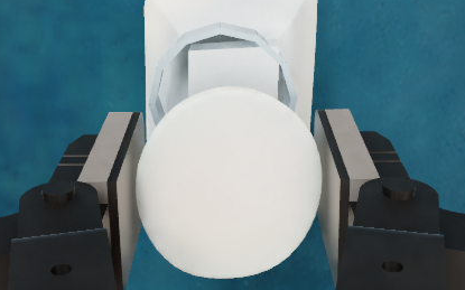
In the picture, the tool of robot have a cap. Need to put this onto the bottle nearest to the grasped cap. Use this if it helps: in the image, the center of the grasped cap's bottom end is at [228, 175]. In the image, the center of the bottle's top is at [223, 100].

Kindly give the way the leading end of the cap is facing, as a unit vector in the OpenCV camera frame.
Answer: [0.00, -0.03, 1.00]

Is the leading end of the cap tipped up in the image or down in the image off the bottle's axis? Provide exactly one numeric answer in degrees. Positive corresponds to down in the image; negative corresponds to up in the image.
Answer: 7.7

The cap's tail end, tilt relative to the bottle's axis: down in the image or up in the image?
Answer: up

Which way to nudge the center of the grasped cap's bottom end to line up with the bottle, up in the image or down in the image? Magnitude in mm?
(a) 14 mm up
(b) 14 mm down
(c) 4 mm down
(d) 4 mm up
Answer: a

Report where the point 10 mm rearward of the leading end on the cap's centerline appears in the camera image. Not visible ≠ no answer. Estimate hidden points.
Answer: [228, 184]

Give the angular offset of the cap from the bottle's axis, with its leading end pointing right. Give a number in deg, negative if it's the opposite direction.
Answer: 1.0

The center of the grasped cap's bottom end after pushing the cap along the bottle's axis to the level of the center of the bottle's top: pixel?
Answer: [227, 161]

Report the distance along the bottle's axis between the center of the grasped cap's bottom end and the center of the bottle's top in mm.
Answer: Unclear when looking along the axis: probably 6 to 24 mm. A look from the side would settle it.

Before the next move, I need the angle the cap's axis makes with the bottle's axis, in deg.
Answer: 7.8
